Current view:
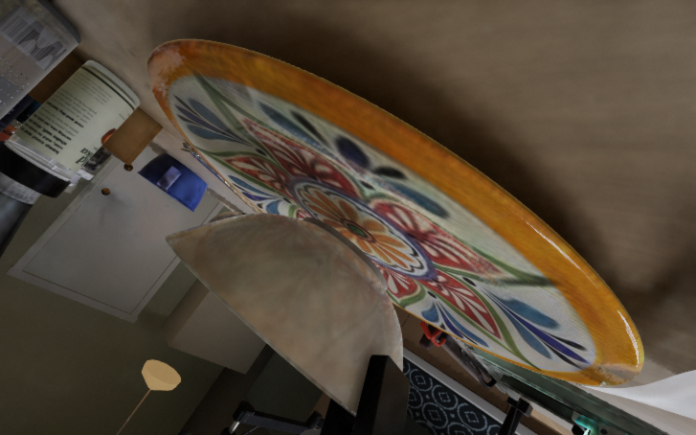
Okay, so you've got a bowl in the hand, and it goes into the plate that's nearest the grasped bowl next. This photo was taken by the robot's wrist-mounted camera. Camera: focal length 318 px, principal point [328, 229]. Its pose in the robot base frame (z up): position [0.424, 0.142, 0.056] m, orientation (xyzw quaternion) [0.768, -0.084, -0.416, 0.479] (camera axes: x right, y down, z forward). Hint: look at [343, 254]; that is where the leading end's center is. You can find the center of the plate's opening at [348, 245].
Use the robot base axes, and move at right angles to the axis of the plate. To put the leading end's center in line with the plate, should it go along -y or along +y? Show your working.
Move right ≈ -0.4 mm, along [0.74, -0.67, 0.00]
Move to the far side ≈ 15.8 mm, along [-0.67, -0.74, 0.00]
y: -0.4 × -0.67 + 15.8 × -0.74 = -11.4 mm
Final answer: -y
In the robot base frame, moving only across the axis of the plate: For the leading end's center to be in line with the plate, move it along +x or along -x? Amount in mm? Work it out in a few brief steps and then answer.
Move right ≈ -0.4 mm, along [0.74, -0.67, 0.00]
Move to the far side ≈ 15.8 mm, along [-0.67, -0.74, 0.00]
x: -0.4 × 0.74 + 15.8 × -0.67 = -10.9 mm
Final answer: -x, 10.9 mm
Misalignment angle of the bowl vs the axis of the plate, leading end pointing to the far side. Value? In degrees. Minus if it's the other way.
5
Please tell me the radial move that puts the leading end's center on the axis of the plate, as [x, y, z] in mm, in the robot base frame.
[-11.0, -11.4, 0.0]
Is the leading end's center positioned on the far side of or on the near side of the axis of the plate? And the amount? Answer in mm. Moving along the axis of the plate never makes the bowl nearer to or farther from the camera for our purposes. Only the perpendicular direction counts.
Hard to tell from this view: probably between 25.0 mm to the near side and 11.0 mm to the near side. I'd look again from closer, or from another side.
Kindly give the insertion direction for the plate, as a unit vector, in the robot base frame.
[0.00, 0.00, -1.00]
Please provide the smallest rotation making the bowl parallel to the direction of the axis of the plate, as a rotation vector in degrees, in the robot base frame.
[8, 1, 0]
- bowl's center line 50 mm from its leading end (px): [282, 326]
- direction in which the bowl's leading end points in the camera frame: [0.64, -0.72, 0.27]
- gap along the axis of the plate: 9.3 mm
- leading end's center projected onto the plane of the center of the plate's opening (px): [352, 241]
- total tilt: 8°
